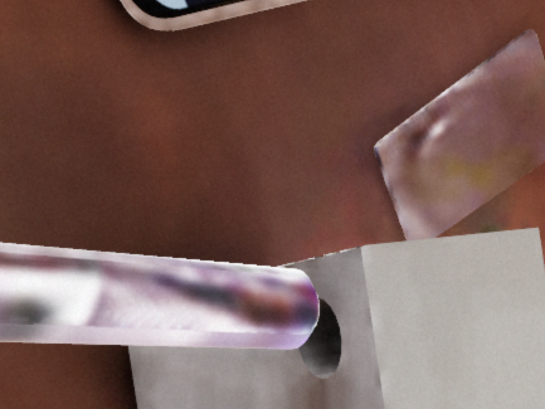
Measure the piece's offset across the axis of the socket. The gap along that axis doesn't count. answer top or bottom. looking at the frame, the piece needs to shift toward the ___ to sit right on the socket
bottom

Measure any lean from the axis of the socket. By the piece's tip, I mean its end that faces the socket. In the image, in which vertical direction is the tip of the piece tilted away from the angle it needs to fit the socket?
Down

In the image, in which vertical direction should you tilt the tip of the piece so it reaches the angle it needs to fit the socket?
Up

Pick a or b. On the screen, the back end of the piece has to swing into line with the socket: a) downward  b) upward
a

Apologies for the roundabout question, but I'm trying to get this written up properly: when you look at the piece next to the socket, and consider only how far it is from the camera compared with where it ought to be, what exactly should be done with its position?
Move it farther from the camera

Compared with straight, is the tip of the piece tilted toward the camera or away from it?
The tip is tilted 4° away from the camera.

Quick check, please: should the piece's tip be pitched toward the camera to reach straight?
Yes
